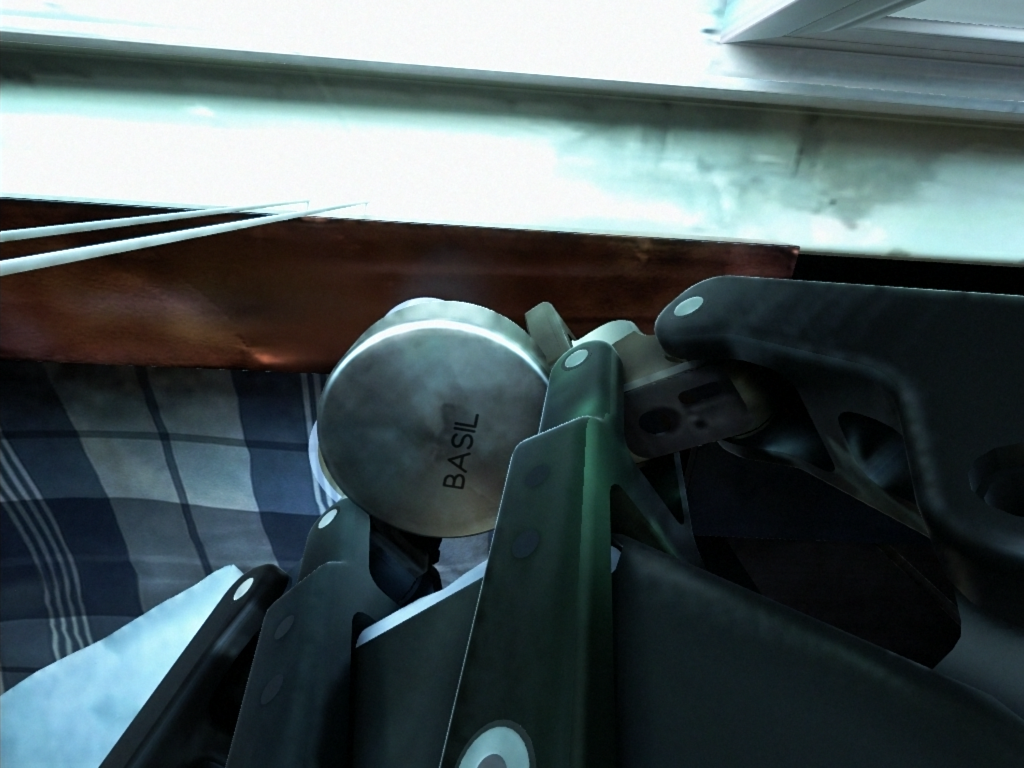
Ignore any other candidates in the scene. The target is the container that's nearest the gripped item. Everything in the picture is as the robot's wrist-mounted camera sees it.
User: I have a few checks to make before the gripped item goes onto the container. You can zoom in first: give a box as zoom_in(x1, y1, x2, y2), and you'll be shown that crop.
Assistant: zoom_in(160, 120, 770, 730)
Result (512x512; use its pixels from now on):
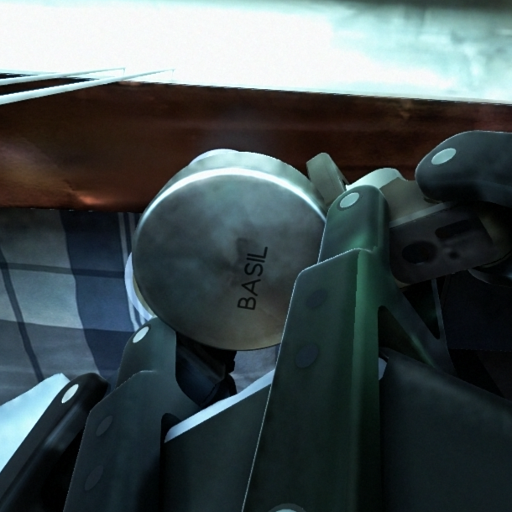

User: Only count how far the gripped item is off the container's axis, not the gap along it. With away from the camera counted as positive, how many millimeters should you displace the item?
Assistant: 25.9 mm

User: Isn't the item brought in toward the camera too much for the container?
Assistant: Yes

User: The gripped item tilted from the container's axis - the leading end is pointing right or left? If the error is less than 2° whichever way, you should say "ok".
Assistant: ok
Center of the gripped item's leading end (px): (243, 241)
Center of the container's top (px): (191, 284)
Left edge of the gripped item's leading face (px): (151, 215)
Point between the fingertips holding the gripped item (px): (273, 220)
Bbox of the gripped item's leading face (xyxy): [149, 151, 334, 317]
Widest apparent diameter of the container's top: 133 px
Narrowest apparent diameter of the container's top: 109 px
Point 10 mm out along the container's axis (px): (184, 304)
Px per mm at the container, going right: 3.5
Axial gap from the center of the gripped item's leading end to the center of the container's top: 15.7 mm
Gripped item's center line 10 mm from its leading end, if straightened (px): (239, 262)
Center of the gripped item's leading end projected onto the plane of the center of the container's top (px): (247, 216)
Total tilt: 0°
